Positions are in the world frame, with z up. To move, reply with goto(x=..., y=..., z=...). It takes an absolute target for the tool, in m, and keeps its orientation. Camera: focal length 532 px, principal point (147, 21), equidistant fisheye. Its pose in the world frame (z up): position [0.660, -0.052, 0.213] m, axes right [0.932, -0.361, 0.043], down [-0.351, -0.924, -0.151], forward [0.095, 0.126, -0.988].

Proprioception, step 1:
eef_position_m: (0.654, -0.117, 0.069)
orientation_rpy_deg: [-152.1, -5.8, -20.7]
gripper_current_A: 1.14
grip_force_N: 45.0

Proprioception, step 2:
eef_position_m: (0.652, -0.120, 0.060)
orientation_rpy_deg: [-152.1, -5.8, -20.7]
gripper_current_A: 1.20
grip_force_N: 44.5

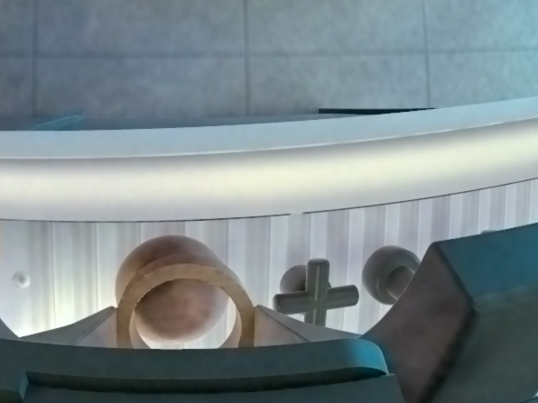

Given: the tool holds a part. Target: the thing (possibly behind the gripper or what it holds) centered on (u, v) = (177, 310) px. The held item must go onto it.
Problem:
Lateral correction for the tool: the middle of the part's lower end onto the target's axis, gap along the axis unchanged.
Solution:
goto(x=0.650, y=-0.120, z=0.060)
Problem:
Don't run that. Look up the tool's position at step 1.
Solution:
(0.654, -0.117, 0.069)
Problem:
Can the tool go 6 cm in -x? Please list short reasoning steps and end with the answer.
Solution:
Now at (0.652, -0.120, 0.060)
Move by (-0.060, 0.000, 0.000)
x: 0.652 - 0.060 = 0.592
y: -0.120 + 0.000 = -0.120
z: 0.060 + 0.000 = 0.060
Final answer: goto(x=0.592, y=-0.120, z=0.060)
